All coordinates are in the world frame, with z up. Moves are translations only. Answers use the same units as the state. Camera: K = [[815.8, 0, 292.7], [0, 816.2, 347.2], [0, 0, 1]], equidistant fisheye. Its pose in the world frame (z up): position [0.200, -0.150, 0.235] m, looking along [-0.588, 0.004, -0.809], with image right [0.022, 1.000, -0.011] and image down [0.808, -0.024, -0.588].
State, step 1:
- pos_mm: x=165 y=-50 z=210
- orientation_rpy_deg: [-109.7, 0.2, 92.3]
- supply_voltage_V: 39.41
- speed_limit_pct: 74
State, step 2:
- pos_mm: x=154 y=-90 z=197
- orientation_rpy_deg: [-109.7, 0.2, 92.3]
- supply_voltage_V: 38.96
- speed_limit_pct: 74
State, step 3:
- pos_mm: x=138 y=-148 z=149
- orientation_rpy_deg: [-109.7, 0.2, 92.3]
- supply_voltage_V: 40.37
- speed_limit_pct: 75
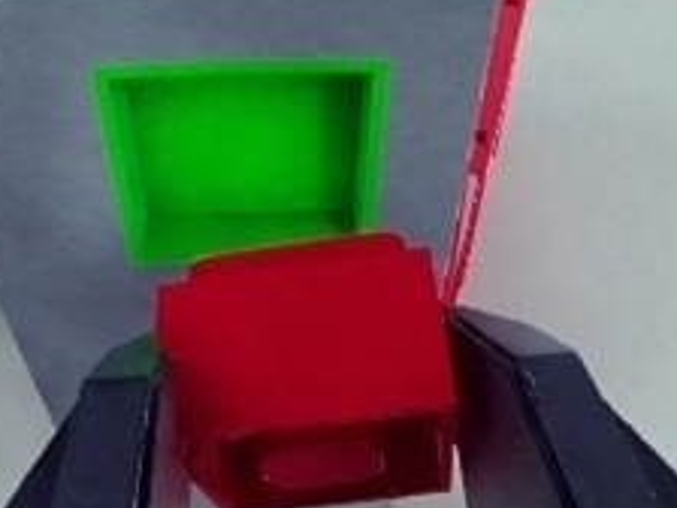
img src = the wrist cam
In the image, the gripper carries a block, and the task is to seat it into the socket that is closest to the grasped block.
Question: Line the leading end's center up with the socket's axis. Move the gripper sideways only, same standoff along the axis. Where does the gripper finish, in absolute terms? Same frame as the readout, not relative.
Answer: x=138 y=-157 z=148
